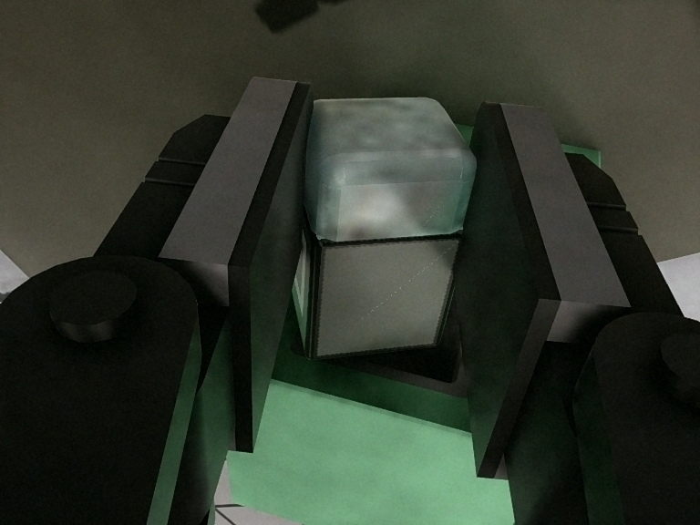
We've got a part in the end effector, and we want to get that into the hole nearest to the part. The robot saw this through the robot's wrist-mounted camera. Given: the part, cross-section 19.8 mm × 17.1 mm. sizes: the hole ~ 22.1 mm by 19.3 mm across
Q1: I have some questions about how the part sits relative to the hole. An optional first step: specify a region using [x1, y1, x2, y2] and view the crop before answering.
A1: [110, 20, 520, 430]
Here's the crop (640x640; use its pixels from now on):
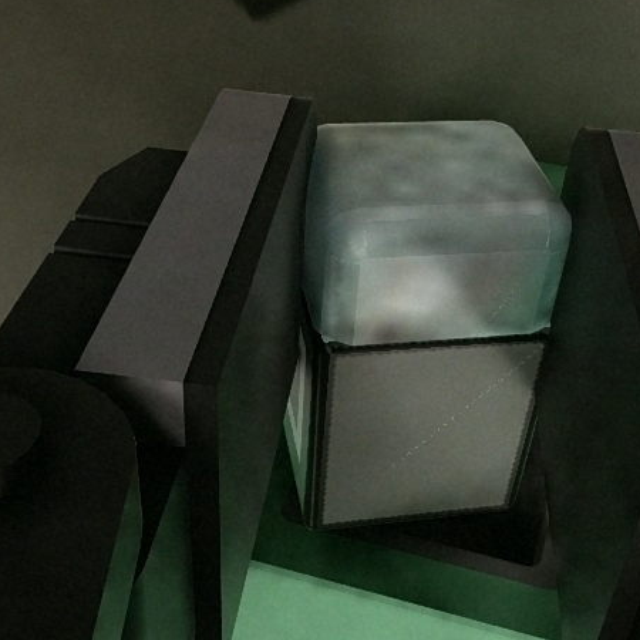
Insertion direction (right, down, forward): [-0.06, 0.74, 0.67]
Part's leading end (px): (392, 459)
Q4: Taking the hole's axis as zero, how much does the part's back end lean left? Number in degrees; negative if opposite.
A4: -1
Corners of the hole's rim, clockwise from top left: (364, 378), (567, 425), (539, 569), (307, 509)
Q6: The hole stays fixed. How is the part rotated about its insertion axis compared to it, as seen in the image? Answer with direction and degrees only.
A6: counterclockwise 28 degrees
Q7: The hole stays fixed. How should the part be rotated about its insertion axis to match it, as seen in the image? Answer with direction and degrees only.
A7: clockwise 28 degrees
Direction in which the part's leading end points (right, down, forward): [-0.09, 0.75, 0.66]
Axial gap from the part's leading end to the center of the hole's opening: 1.9 mm
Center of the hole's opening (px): (444, 465)
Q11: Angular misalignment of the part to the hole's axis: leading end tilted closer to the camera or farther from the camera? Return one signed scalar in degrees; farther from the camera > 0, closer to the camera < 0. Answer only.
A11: -1
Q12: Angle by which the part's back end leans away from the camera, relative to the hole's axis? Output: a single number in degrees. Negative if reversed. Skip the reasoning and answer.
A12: 1
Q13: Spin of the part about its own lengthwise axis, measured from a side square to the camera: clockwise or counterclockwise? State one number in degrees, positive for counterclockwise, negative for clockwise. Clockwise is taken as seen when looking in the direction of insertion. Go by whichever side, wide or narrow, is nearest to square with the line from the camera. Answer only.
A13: 19
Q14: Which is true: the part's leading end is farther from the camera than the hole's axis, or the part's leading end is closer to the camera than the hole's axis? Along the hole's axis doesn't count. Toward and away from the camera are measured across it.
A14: Closer
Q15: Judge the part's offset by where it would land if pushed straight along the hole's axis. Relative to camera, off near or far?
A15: Near
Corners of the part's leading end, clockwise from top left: (278, 408), (466, 393), (515, 513), (304, 537)
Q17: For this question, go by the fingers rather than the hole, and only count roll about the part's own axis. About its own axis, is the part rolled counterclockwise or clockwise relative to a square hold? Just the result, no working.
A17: Counterclockwise
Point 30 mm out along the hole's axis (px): (484, 206)
